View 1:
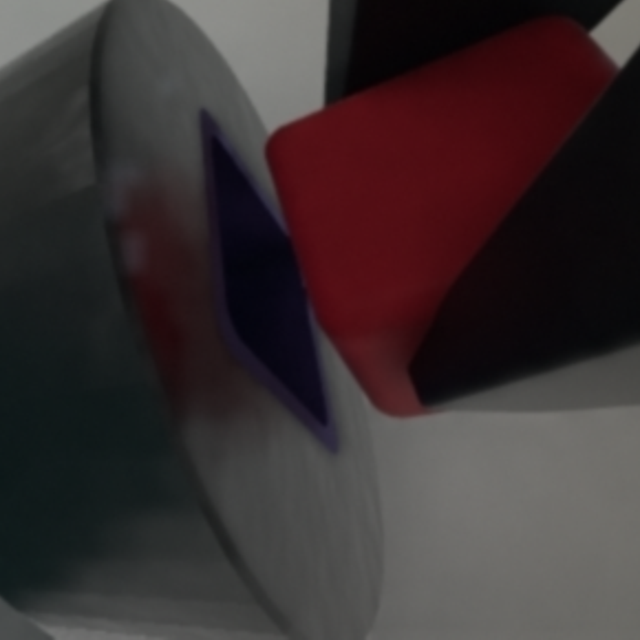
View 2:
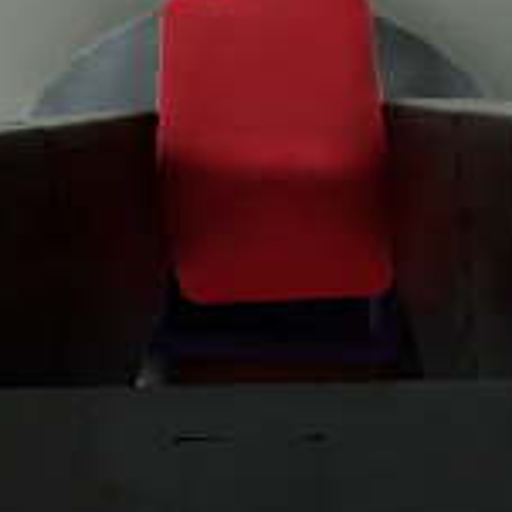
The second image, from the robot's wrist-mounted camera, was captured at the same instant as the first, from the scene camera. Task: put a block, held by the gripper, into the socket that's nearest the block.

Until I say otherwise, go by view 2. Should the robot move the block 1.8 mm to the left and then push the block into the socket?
Not yet. Swing the block's rear end 5 degrees to the right and 3 degrees toward the viewer, pivoting on its leading end. Turn it 3 degrees clockwise, as seen from its rear end. Then make that move, and slide it straight in.

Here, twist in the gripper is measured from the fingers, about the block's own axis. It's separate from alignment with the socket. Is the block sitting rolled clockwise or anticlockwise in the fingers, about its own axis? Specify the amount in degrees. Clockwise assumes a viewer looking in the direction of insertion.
anticlockwise, 1 degree

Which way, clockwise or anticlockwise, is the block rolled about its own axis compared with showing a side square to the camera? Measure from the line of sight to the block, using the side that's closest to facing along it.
clockwise
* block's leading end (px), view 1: [317, 279]
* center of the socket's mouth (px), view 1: [270, 279]
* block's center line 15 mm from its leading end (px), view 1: [484, 231]
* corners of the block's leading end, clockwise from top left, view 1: [253, 131], [318, 247], [379, 425], [315, 331]
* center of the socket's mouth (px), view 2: [267, 223]
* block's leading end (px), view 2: [282, 206]
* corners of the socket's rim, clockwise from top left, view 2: [168, 121], [368, 128], [381, 342], [152, 331]
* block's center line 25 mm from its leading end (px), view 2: [267, 75]
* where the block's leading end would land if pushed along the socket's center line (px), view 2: [282, 227]
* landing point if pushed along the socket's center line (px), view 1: [270, 290]

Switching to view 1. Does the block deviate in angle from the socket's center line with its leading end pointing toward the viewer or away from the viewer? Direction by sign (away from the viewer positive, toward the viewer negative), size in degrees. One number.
-5

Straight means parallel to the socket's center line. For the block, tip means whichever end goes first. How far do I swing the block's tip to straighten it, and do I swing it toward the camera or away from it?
5°, away from the camera

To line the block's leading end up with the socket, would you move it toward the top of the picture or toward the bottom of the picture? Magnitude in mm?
up, 1.3 mm

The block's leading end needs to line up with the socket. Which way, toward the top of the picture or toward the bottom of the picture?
up

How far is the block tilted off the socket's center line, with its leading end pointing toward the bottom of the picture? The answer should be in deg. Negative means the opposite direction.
2

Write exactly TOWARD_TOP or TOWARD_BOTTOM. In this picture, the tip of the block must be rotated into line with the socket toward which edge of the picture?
TOWARD_TOP
